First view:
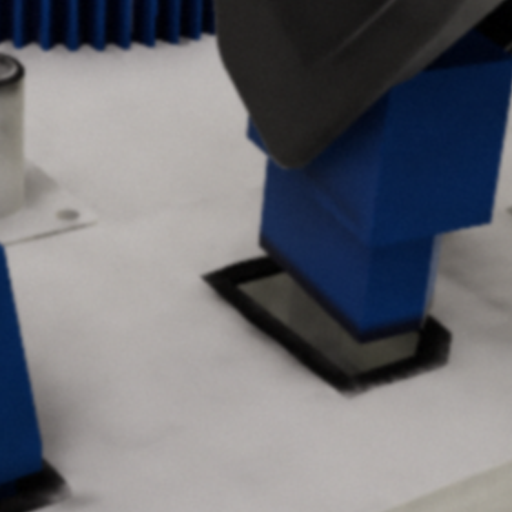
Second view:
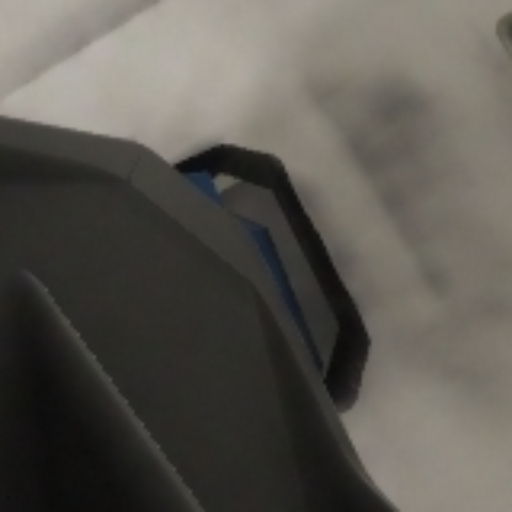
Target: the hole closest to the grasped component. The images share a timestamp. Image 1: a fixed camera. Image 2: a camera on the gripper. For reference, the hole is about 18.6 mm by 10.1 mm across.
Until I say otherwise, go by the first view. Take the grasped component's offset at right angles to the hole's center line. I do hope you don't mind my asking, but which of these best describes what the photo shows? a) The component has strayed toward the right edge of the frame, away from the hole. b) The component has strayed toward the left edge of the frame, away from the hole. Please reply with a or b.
a
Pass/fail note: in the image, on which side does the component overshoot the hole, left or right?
Right
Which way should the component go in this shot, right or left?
It should go left.
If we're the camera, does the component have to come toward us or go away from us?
away from us
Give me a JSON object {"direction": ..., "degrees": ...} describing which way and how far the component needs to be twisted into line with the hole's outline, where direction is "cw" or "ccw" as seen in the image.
{"direction": "ccw", "degrees": 5}
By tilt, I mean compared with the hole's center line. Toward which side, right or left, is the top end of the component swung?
right
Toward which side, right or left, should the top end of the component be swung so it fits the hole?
left
